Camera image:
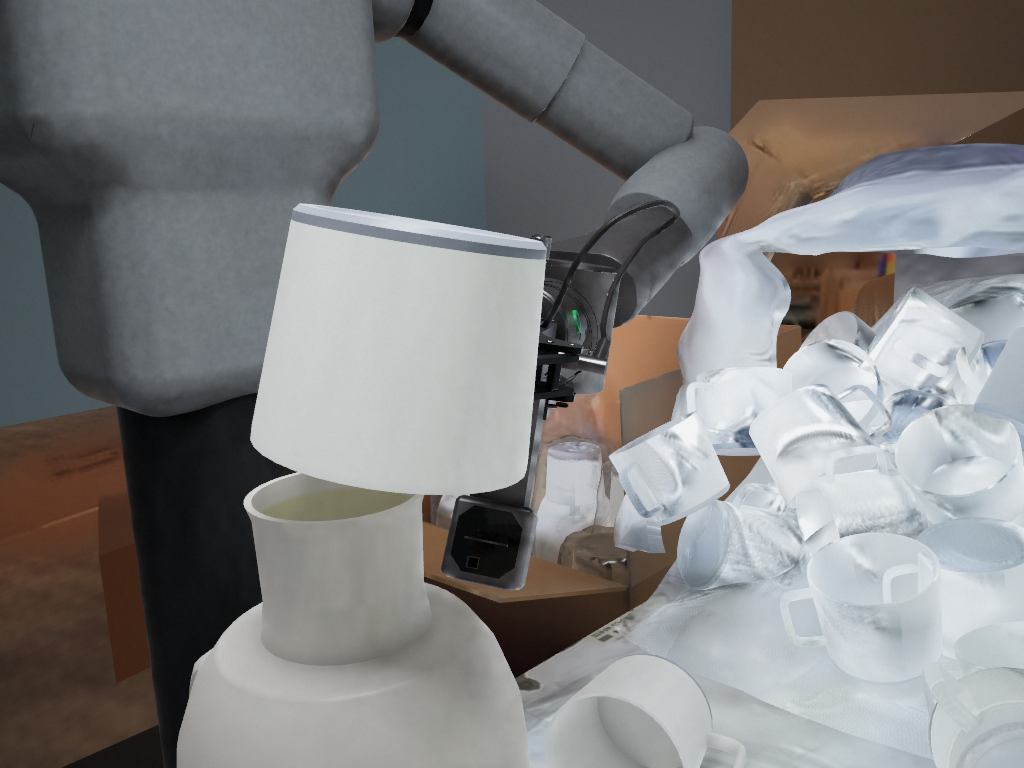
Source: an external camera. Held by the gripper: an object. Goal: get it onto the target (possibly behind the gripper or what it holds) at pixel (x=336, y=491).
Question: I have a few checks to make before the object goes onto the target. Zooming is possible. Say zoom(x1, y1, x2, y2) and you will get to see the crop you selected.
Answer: zoom(90, 100, 640, 650)
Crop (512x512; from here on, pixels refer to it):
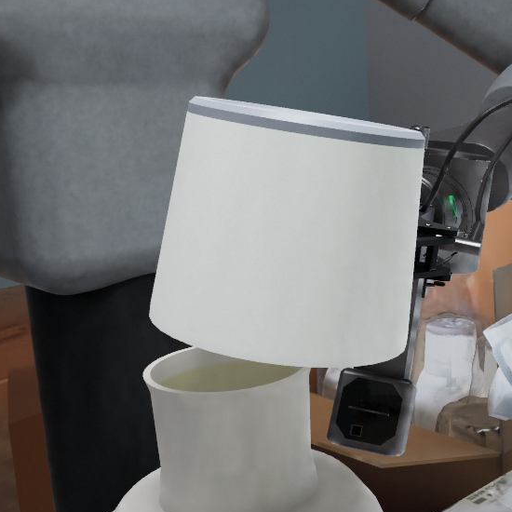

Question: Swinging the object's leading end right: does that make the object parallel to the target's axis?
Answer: Yes

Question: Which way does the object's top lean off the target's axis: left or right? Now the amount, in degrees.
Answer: Right, 11.3°

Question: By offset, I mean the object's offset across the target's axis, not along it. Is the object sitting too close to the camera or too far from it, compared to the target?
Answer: Too close

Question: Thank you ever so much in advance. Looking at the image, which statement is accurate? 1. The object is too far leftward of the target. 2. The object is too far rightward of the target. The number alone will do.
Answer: 2

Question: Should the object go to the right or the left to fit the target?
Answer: It should go to the left.
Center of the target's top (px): (229, 364)
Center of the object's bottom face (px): (280, 324)
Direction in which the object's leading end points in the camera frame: [-0.16, 0.97, 0.18]
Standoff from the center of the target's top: 16.8 mm
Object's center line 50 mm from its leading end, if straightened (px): (271, 185)
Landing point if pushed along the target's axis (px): (283, 369)
